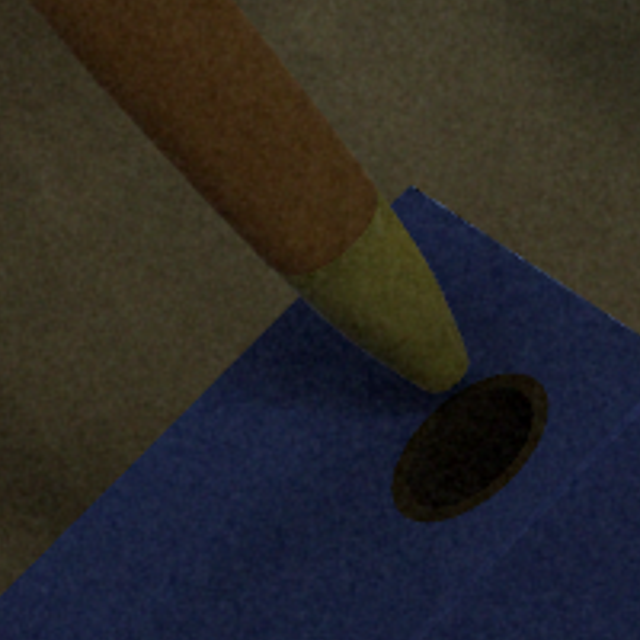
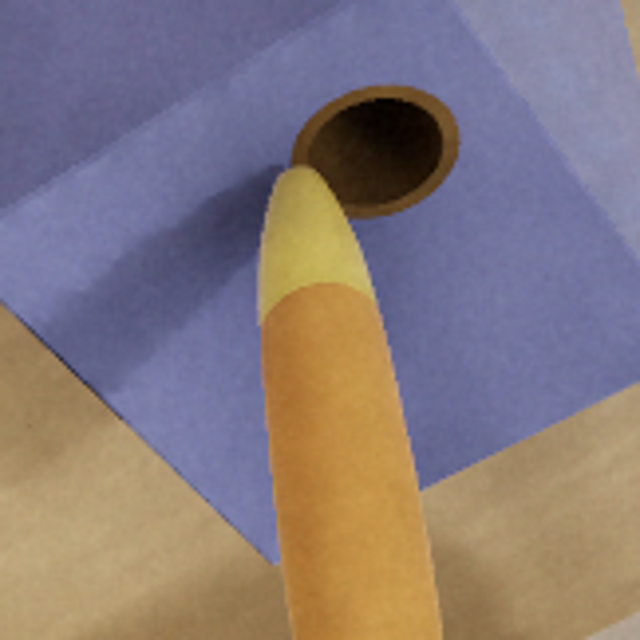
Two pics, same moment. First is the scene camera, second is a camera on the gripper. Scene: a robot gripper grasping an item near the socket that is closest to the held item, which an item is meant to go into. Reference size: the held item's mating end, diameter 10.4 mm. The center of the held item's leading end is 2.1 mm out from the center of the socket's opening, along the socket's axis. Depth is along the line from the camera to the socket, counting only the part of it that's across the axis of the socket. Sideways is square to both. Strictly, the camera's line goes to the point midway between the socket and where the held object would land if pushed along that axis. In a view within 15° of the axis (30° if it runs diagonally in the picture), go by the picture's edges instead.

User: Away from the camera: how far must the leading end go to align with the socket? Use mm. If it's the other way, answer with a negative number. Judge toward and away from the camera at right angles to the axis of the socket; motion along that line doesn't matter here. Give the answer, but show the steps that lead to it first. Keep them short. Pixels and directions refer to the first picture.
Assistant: The first picture: leading end at (447, 373), socket at (469, 446)
The second picture: leading end at (297, 184), socket at (375, 153)
Let g be the gap along the axis, d the offset away from the first picture's camera, and s the offset to the right in the first picture
s ≈ 2.4 mm
In the first picture it looks 5.0 mm out along the axis: 0.84 g + 0.54 d = 5.0
In the second picture it looks -6.5 mm across the axis (right is positive): -0.96 d - 0.28 s = -6.5
Solving: g = 2.0 mm, d = 6.1 mm
So: -6.1
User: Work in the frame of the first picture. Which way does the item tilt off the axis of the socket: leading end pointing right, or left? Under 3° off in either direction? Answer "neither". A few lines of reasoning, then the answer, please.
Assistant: Leading end at (447, 373)
30 mm back along its center line: (211, 94)
If it were straight, that would be at (199, 102)
The difference has a component of 14.2 px right
At about 14.51 px/mm, that's 14.2 / 14.51 = 1.0 mm
Its tail end leans asin(1.0 / 30) = 2° that way, so its leading end points left
So: neither
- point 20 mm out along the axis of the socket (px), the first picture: (305, 269)
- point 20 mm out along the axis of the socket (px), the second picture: (406, 336)
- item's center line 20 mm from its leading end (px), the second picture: (324, 363)
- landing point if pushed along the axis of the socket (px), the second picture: (295, 166)
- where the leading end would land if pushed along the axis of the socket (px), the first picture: (464, 391)
